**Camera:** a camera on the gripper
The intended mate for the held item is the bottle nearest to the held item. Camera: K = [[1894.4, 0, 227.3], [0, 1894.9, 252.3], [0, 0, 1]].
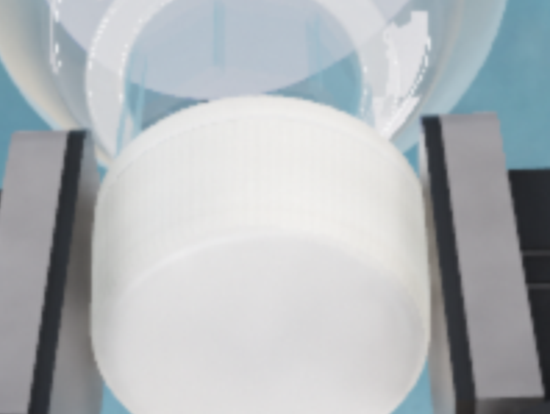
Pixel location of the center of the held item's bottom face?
[260, 224]

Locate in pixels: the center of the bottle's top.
[244, 182]

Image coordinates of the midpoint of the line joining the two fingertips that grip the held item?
[259, 242]

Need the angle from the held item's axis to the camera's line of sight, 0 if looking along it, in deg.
41.6°

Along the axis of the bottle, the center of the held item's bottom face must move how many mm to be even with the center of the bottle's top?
3.2 mm

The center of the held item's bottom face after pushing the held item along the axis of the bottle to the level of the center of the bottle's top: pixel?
[260, 205]

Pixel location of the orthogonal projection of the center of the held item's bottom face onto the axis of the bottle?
[244, 200]

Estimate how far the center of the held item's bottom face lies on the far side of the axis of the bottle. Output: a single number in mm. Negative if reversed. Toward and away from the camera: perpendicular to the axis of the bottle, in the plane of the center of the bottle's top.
2.6

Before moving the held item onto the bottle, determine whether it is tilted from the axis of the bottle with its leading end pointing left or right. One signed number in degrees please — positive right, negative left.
0.9

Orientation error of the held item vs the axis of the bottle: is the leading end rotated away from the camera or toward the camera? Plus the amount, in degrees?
toward, 7.4°

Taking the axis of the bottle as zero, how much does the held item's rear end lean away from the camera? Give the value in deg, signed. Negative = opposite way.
7.4
